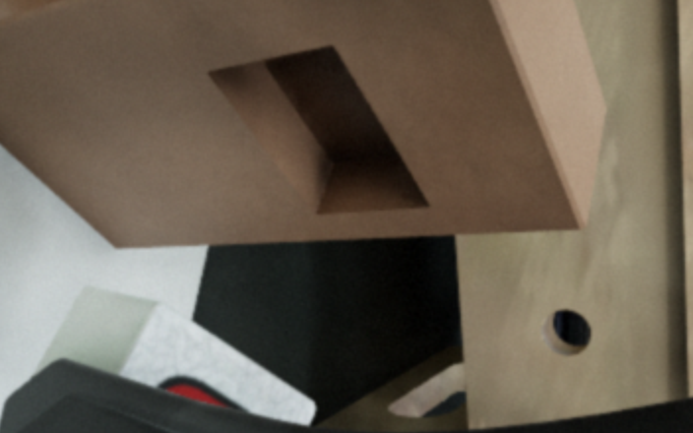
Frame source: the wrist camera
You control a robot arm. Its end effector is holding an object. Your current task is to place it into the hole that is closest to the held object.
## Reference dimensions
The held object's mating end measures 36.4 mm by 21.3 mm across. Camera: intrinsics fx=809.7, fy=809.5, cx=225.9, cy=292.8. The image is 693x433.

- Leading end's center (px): [204, 344]
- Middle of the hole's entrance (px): [323, 142]
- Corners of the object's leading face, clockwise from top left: [84, 281], [159, 298], [319, 404], [237, 377]
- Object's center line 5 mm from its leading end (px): [189, 372]
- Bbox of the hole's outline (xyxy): [205, 44, 431, 214]
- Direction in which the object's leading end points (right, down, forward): [0.44, -0.87, 0.21]
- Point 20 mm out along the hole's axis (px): [287, 245]
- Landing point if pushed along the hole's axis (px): [271, 163]

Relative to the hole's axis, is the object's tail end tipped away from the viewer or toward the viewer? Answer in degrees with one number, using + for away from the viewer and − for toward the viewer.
12

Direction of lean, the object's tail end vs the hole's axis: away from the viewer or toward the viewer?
Away

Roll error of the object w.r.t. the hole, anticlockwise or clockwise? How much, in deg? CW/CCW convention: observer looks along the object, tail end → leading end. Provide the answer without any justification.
9 degrees anticlockwise

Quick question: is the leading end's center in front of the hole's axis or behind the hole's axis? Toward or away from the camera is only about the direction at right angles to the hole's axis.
Behind

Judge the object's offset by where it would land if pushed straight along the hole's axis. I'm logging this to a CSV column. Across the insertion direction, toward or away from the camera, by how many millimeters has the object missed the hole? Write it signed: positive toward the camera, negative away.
-11

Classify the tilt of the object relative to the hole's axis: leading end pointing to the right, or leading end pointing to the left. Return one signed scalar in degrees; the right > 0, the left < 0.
7
